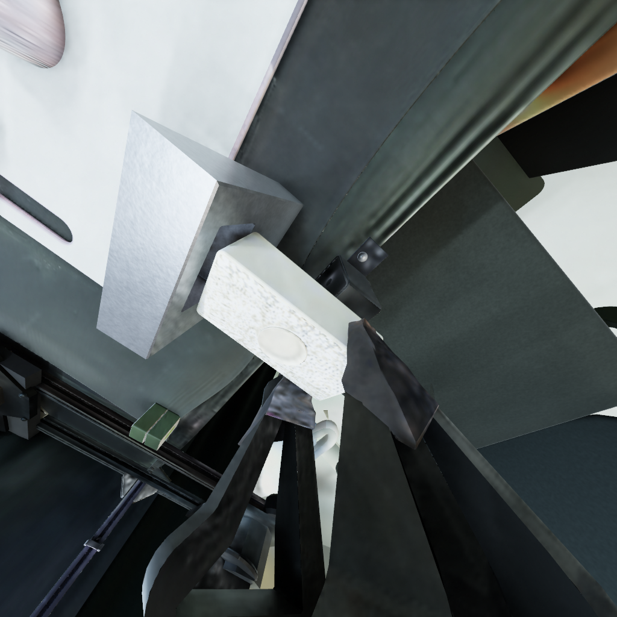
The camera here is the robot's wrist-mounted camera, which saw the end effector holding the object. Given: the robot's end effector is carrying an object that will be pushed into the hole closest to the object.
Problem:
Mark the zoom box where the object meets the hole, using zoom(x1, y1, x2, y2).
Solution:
zoom(110, 140, 410, 440)
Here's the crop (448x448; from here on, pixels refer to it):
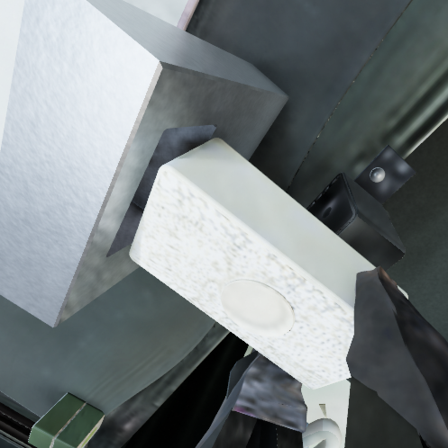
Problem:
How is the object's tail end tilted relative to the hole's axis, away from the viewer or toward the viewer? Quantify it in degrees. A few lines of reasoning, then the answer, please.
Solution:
If it were straight, the object would be seen about 73° from end-on
It's seen about 75° from end-on
Its tail end leans 75 - 73 = 2° away from the viewer, so its leading end points toward the viewer
=> away, 2°
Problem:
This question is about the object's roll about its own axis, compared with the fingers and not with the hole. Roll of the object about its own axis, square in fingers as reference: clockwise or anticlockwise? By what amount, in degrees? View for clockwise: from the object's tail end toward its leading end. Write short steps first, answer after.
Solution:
Across its leading end, its midline runs from (139, 217) to (192, 181)
Square in the fingers, that would run from (140, 216) to (192, 181)
So it's rolled about 1° anticlockwise
=> anticlockwise, 1°
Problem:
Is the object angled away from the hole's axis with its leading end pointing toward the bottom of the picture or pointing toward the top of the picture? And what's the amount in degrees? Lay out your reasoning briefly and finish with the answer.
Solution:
Leading end at (169, 197)
50 mm back along its center line: (314, 307)
If it were straight, that would be at (316, 307)
The difference has a component of 0.5 px toward the bottom of the picture
At about 3.47 px/mm, that's 0.5 / 3.47 = 0.1 mm
Its tail end leans asin(0.1 / 50) = 0° that way
=> 0°
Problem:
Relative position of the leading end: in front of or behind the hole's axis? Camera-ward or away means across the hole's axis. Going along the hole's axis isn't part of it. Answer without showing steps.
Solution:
in front
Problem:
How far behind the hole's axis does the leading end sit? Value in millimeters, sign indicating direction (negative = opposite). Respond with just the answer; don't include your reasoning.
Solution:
-2.8
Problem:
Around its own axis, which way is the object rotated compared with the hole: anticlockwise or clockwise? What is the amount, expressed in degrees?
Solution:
anticlockwise, 13°
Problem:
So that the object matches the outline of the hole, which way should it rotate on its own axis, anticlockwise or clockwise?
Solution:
clockwise
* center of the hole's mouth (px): (163, 189)
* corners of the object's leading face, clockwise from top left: (159, 162), (215, 133), (175, 218), (126, 256)
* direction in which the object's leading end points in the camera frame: [-0.77, -0.61, -0.17]
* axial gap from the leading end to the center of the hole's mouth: 3.3 mm
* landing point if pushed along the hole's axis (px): (158, 189)
